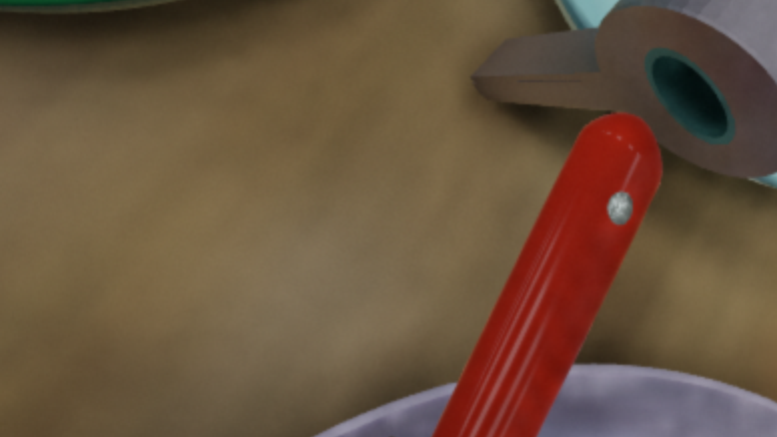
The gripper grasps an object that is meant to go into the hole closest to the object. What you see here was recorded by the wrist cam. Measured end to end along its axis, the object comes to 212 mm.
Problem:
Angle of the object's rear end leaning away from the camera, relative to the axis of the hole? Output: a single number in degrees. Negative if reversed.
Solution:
6
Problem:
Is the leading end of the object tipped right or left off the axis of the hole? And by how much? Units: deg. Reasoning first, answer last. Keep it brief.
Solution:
Leading end at [640, 118]
50 mm back along its center line: [500, 394]
If it were straight, that would be at [449, 359]
The difference has a component of 62.4 px right
At about 6.8 px/mm, that's 62.4 / 6.8 = 9.2 mm
Its rear end leans asin(9.2 / 50) = 11° that way, so its leading end points left
Answer: 11 degrees left
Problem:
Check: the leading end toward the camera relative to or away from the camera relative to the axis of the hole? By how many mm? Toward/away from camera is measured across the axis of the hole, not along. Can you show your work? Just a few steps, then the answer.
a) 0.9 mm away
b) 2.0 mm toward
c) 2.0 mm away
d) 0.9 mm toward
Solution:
Leading end at [640, 118], hole at [689, 98]
Gap along the axis ≈ 7.9 mm
Pushed straight in, it lands at [665, 87]
Its miss has a component of 6.2 px away from the camera
Scale that way ≈ 3.11 px/mm
Offset = 6.2 / 3.11 = 2.0 mm
Answer: c
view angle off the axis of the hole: 58 degrees
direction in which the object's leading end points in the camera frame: [0.45, -0.85, 0.28]
